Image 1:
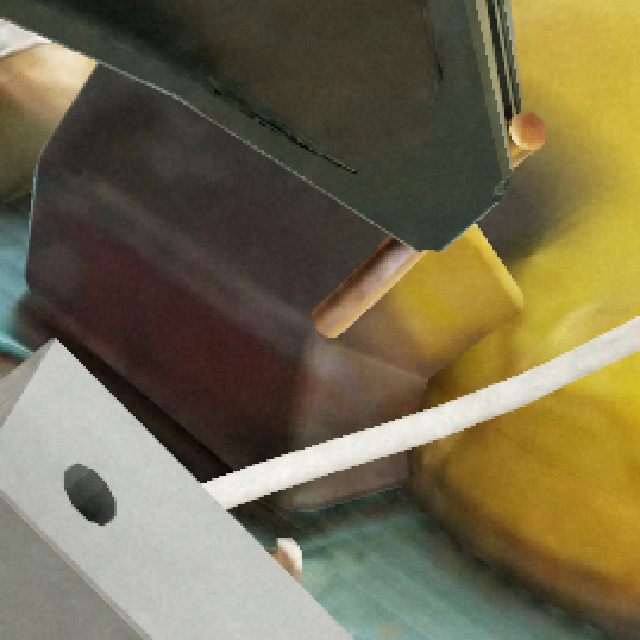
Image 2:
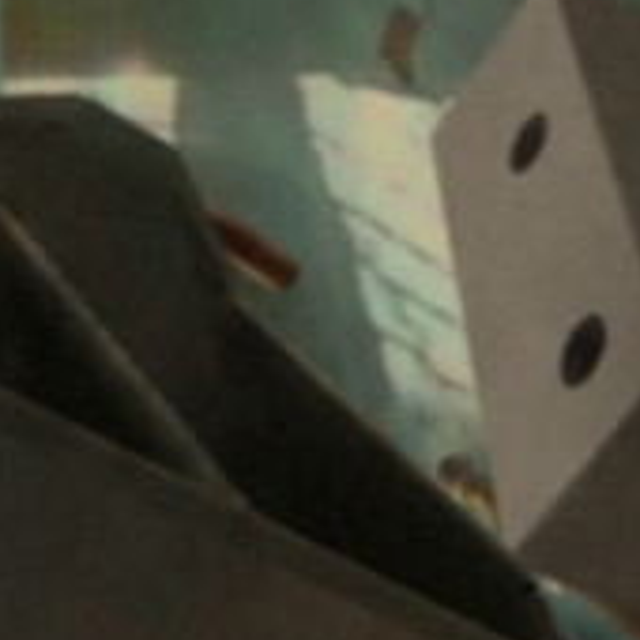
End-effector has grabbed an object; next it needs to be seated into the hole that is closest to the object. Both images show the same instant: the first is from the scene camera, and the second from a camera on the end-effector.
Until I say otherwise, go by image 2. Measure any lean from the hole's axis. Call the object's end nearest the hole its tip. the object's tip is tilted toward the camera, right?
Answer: no
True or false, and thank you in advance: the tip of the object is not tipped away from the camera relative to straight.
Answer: False
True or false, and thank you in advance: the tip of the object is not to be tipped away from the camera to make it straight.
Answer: True
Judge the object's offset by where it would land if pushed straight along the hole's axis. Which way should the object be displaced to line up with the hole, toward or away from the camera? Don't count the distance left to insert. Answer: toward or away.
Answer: toward
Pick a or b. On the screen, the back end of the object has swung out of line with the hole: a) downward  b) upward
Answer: b
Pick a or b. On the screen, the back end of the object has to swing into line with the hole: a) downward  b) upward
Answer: a
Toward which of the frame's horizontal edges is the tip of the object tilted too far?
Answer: Toward the bottom edge
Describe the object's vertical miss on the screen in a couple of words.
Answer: Too far down
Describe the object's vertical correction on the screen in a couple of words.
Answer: Move it up
